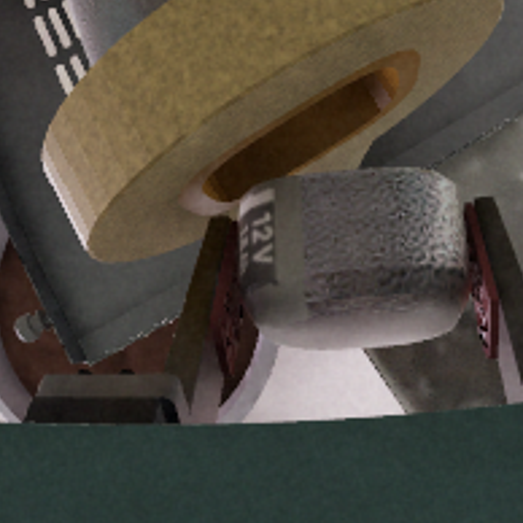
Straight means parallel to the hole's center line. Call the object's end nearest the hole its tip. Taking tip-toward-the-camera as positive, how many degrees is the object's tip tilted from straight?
-19 degrees
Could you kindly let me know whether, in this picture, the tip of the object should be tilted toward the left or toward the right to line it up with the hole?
The tip should be tilted toward the left.
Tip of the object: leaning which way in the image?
Right
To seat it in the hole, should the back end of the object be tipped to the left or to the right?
right
